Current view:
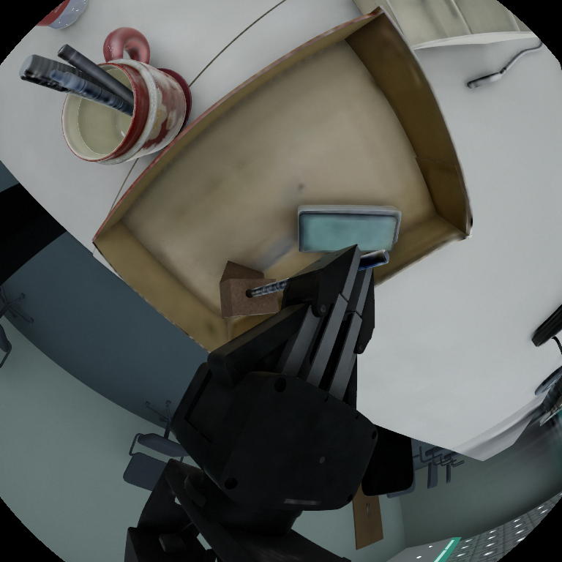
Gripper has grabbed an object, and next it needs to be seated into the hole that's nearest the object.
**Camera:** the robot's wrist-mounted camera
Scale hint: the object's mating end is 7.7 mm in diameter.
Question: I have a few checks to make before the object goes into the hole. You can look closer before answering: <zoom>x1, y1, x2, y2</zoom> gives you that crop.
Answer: <zoom>210, 240, 310, 340</zoom>
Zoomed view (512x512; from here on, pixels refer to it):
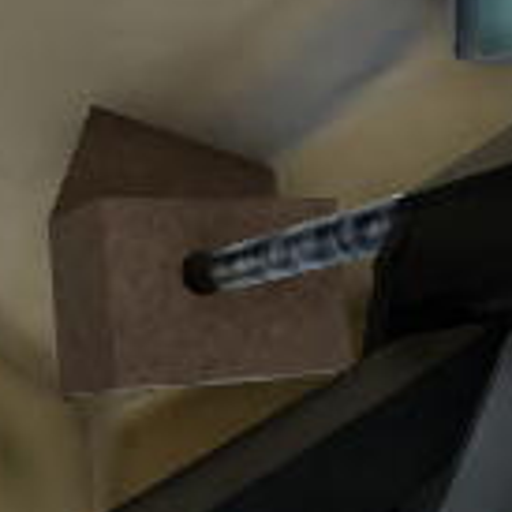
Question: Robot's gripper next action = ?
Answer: Tilt the object's back end 4° to the near side, pivoting on its leading end. Shift the object 2 mm to the near side. Then slide it straight in.
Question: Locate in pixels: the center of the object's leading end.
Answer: [224, 269]
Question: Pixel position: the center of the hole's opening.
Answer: [201, 273]
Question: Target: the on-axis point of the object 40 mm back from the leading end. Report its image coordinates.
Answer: [357, 232]
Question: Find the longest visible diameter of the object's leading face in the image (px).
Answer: 41 px
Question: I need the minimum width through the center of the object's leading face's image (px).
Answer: 34 px
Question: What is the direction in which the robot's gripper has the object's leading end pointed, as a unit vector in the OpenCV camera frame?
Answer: [-0.62, 0.19, 0.76]
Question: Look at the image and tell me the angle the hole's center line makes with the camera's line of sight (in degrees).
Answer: 29°
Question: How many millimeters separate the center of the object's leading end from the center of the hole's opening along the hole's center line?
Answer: 6 mm
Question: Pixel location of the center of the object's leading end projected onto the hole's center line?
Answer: [216, 269]
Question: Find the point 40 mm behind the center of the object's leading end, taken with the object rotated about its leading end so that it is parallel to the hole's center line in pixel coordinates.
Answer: [345, 235]
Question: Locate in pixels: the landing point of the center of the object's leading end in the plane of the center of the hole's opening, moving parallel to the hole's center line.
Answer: [209, 273]
